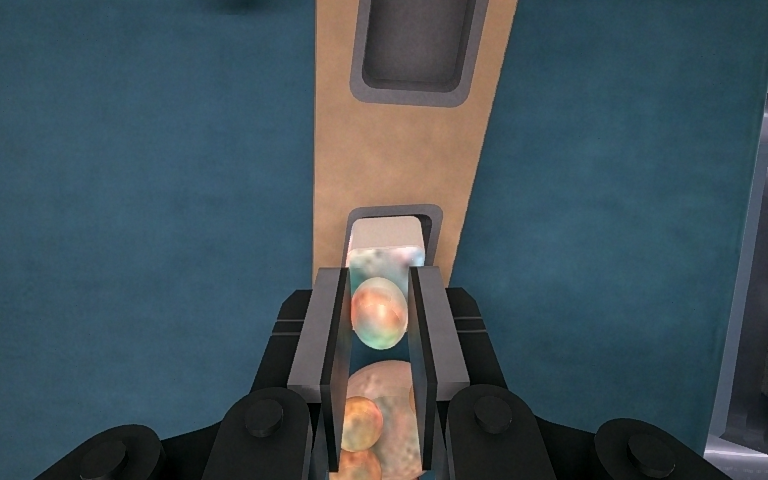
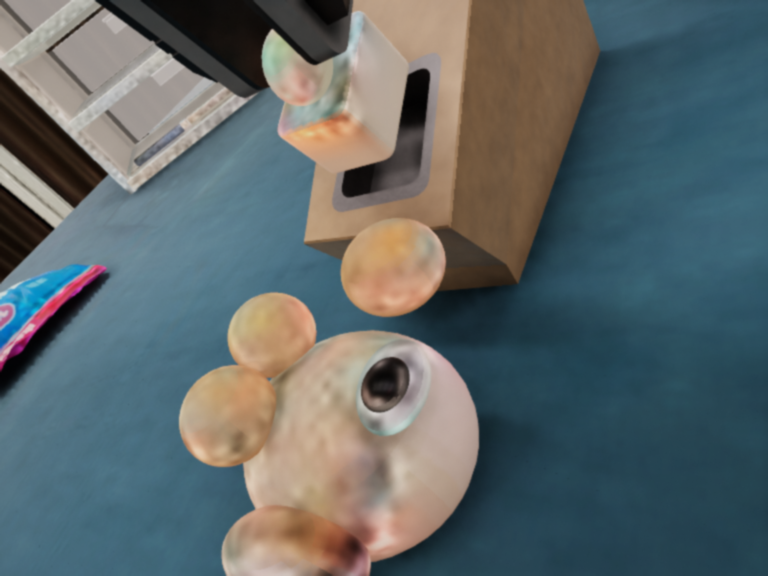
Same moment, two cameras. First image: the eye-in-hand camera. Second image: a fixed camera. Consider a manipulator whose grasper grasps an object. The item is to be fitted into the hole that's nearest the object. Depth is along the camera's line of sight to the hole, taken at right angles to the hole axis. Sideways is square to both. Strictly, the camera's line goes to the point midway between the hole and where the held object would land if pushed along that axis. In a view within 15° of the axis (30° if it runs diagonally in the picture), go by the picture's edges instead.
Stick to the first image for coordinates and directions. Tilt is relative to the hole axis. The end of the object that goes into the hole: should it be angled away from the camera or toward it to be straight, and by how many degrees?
Toward the camera, 4°
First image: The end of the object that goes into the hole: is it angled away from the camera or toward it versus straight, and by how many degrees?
Away from the camera, 4°
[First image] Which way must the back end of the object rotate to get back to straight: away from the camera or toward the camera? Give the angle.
Away from the camera, 4°
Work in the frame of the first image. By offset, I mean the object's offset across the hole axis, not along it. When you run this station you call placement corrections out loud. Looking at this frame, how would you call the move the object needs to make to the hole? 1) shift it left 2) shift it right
2
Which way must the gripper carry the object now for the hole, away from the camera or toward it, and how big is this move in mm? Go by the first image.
Away from the camera, 3 mm.
